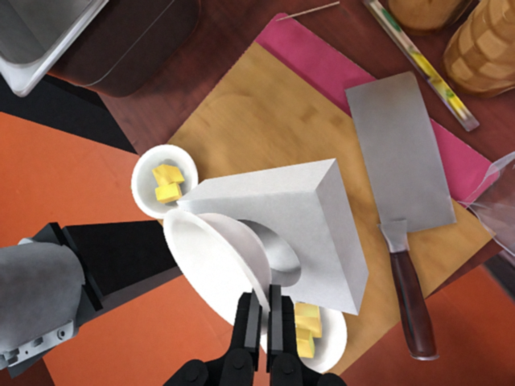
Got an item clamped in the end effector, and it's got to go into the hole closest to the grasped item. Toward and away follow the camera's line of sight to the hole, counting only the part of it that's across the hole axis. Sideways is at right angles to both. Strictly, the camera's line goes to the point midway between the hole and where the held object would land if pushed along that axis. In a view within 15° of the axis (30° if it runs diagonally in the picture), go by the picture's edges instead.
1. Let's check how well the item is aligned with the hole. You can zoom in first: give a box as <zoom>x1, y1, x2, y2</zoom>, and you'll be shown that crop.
<zoom>150, 110, 400, 360</zoom>
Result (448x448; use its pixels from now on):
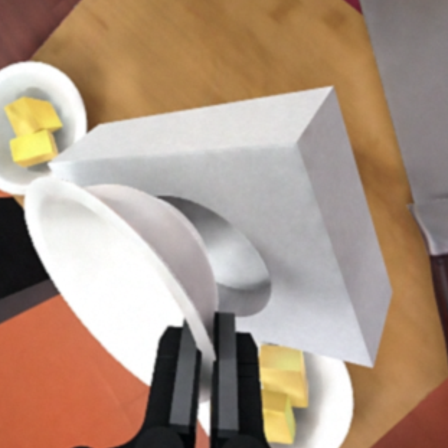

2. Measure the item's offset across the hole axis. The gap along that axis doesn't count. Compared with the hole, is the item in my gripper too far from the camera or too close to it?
It's too close to the camera.

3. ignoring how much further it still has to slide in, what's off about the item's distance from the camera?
it's too close

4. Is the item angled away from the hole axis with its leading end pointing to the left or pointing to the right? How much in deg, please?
8 degrees right

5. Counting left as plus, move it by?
-14.2 mm

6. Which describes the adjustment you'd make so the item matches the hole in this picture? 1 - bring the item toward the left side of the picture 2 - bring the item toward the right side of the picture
2
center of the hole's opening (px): [196, 259]
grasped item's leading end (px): [169, 239]
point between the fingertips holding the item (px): [208, 347]
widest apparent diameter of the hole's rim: 163 px
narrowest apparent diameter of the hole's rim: 87 px
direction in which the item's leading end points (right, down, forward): [0.63, -0.46, 0.62]
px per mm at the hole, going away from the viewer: 1.2
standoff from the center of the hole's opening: 12.3 mm
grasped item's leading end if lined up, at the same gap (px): [182, 279]
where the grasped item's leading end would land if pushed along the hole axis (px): [185, 219]
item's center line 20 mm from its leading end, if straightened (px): [140, 275]
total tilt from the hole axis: 9 degrees
